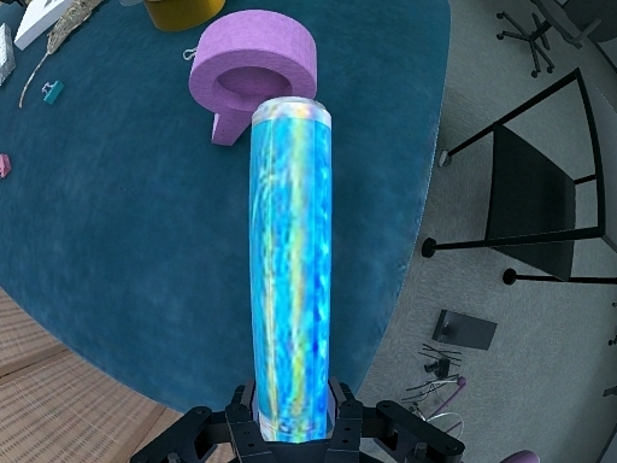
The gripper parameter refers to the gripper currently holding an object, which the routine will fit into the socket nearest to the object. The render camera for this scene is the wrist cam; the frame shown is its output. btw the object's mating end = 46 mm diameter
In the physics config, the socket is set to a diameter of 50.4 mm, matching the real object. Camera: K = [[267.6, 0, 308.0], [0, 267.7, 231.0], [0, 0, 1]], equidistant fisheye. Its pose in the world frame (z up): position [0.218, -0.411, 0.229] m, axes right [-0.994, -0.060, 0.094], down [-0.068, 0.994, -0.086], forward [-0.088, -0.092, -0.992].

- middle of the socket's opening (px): (252, 91)
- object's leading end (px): (291, 111)
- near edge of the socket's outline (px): (250, 66)
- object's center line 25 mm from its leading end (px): (290, 150)
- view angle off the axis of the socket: 55°
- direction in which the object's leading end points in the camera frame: [0.00, -1.00, -0.03]
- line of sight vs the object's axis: 66°
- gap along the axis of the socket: 14.7 mm
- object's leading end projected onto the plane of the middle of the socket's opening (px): (292, 91)
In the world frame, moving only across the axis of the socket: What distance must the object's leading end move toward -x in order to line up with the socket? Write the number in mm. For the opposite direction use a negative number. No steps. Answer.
-24.8
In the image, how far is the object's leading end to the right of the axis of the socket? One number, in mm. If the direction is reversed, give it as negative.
24.7
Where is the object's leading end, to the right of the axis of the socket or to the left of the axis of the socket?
right
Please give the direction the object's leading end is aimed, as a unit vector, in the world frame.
[0.07, -0.99, 0.12]
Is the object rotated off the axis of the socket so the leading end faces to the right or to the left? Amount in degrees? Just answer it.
1° left
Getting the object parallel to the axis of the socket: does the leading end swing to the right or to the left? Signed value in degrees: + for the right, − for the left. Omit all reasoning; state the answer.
1
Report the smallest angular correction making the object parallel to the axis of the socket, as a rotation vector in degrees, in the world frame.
[7, 0, 0]
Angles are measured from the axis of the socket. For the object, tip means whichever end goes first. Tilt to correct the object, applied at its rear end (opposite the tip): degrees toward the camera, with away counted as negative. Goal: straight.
7°
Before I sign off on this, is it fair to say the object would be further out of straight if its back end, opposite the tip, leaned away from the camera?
Yes
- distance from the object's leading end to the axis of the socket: 24.8 mm
